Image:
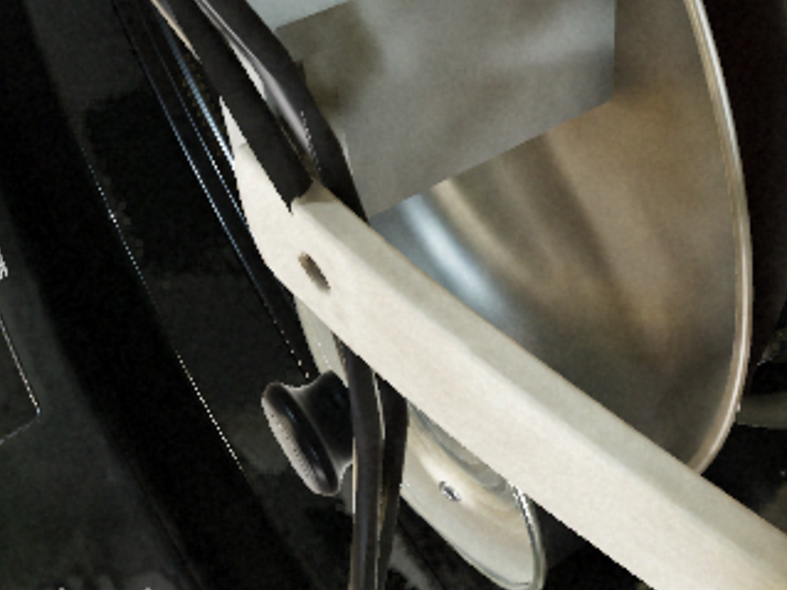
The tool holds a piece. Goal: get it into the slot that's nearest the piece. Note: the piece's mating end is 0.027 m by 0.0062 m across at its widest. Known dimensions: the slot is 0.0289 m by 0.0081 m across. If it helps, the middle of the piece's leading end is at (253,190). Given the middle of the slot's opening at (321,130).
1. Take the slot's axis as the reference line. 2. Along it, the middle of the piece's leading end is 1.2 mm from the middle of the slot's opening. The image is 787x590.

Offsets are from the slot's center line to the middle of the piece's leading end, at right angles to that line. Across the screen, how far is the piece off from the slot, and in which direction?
15.0 mm to the left
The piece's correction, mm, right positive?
15.0 mm
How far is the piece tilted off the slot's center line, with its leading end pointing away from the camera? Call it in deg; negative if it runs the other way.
-7
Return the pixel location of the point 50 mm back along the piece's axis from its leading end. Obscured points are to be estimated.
(460,375)
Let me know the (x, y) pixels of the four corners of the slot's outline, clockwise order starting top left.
(285,65), (330,47), (354,187), (314,206)
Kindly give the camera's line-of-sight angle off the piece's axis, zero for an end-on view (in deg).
47°
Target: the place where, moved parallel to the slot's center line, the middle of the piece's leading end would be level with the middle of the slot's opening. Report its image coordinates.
(250,187)
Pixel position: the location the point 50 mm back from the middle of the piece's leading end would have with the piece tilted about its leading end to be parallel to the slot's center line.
(415,389)
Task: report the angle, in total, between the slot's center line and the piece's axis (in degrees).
9°
